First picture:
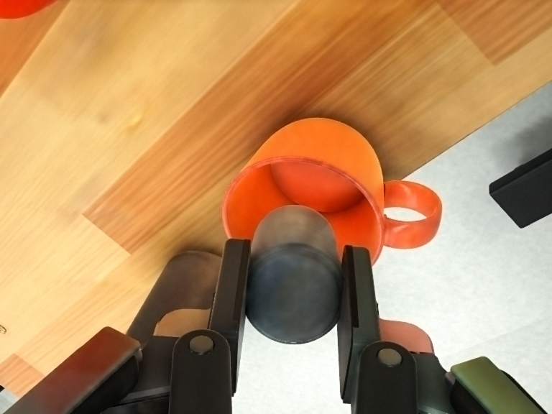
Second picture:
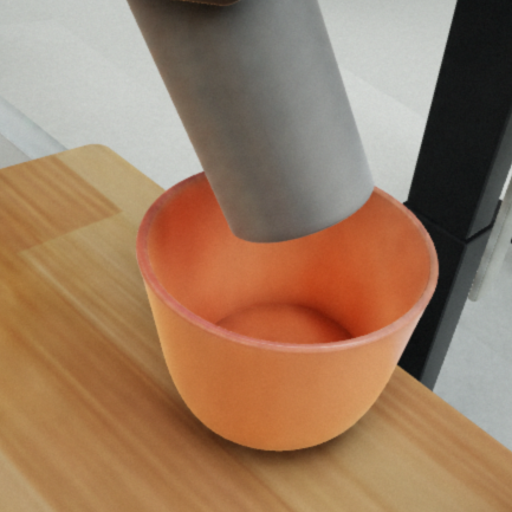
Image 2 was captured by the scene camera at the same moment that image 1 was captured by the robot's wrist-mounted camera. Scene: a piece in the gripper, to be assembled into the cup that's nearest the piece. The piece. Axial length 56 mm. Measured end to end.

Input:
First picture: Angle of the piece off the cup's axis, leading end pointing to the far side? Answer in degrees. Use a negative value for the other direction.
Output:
27

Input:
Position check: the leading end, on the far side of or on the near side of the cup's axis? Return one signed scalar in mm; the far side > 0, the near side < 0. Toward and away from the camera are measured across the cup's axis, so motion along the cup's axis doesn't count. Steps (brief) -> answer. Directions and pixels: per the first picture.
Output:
The first picture: leading end at (294, 244), cup at (300, 228)
The second picture: leading end at (303, 205), cup at (296, 240)
Let g be the gap along the axis, d the offset away from the first picture's camera, and s the offset to the right in the first picture
s ≈ -0.2 mm
In the first picture it looks 6.1 mm out along the axis: 0.64 g + 0.77 d = 6.1
In the second picture it looks 6.6 mm out along the axis: 0.78 g - 0.14 d + 0.61 s = 6.6
Solving: g = 8.7 mm, d = 0.7 mm
Answer: 0.7

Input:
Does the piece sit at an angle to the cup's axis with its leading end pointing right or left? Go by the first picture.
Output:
left

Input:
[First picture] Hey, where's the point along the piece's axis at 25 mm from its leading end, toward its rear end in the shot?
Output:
(294, 266)

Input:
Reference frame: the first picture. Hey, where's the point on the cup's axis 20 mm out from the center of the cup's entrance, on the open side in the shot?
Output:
(287, 265)

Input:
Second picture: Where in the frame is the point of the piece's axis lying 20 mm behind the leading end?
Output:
(264, 103)

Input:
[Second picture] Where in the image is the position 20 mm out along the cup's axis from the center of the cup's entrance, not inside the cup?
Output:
(307, 153)

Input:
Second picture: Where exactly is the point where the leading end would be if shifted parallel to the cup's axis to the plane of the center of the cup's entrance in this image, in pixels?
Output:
(299, 241)

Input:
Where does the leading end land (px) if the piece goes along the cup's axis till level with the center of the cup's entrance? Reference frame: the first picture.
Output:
(299, 229)
